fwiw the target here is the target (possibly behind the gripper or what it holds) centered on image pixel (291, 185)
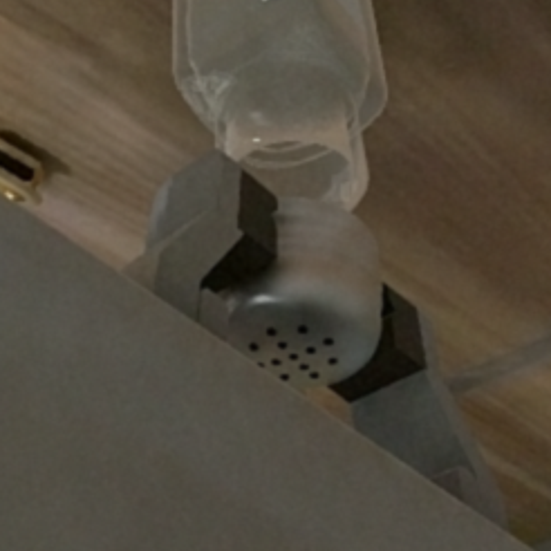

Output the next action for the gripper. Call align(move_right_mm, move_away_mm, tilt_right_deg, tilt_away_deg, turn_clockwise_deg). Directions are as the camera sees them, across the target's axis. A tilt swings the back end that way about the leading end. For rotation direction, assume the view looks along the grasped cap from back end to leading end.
align(0.7, -11.0, 4, 6, 0)
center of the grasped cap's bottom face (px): (294, 257)
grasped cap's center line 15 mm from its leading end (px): (293, 321)
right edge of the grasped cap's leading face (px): (379, 255)
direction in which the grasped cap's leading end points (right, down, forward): [0.07, -0.60, 0.80]
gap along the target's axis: 9 mm
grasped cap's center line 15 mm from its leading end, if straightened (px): (300, 325)
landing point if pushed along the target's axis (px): (291, 220)
